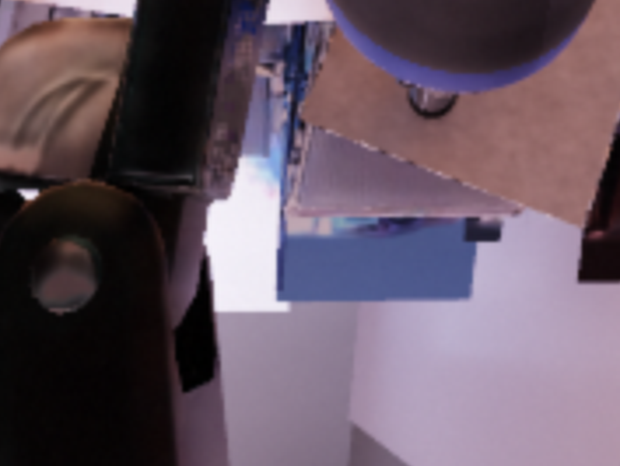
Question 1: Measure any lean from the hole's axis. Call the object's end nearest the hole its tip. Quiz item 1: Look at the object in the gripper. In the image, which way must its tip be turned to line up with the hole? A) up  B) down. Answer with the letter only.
A
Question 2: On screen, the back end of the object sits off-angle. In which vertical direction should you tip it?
Down
